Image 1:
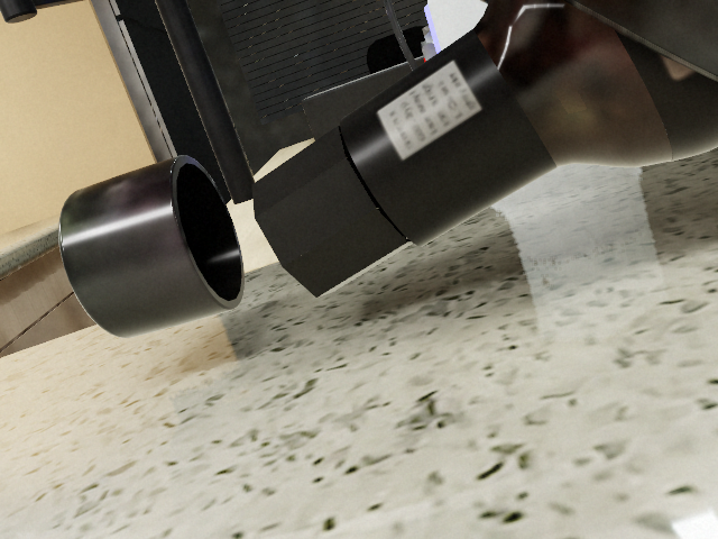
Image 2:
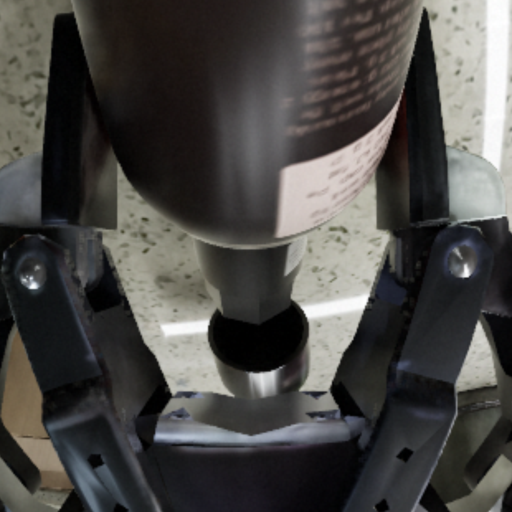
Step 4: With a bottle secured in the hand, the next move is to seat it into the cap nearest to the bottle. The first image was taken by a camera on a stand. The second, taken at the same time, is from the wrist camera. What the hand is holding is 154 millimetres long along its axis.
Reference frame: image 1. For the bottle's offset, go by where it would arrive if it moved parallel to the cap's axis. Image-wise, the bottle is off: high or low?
Low
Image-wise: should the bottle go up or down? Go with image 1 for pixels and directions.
Up
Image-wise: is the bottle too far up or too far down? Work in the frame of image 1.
Too far down
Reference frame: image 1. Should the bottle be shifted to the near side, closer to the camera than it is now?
Yes
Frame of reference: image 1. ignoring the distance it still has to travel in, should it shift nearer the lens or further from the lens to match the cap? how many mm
nearer the lens, 1.6 mm
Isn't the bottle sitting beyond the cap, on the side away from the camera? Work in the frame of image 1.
Yes
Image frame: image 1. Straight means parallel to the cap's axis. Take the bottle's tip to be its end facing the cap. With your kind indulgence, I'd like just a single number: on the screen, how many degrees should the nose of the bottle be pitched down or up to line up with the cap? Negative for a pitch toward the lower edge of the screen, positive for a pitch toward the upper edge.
+15.3°
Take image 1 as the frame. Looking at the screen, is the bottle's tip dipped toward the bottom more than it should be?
Yes
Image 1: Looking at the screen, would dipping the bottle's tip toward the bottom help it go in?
No
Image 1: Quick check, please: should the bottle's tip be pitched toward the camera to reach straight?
Yes
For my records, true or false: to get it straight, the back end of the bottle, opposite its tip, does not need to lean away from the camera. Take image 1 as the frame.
False
